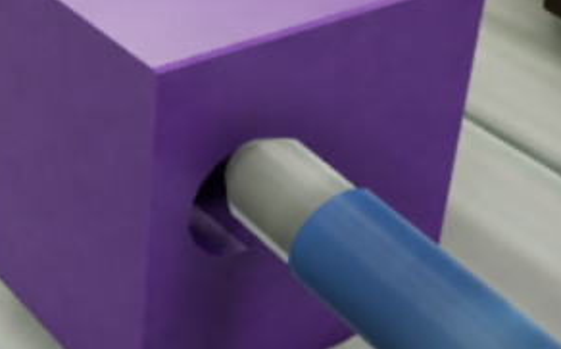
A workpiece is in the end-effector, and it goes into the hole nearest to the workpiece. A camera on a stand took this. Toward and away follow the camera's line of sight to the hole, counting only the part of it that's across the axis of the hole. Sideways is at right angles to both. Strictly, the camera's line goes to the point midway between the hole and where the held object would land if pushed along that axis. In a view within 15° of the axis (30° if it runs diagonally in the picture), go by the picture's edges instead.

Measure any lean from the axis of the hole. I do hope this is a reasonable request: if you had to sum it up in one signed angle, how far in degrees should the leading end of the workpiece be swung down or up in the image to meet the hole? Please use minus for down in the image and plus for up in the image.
-2°

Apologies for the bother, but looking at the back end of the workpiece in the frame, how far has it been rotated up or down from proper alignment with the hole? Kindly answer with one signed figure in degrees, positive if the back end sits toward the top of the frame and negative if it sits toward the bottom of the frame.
-2°

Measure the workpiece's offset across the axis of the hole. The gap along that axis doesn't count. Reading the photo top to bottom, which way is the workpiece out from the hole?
Toward the top

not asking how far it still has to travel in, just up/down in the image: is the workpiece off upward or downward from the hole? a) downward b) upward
b

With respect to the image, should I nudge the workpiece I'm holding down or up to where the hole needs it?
down

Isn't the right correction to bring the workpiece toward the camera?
No

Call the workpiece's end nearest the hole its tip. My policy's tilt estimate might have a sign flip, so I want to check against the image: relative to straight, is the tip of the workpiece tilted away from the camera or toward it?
The tip is tilted toward the camera.

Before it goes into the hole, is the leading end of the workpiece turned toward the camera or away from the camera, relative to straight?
toward
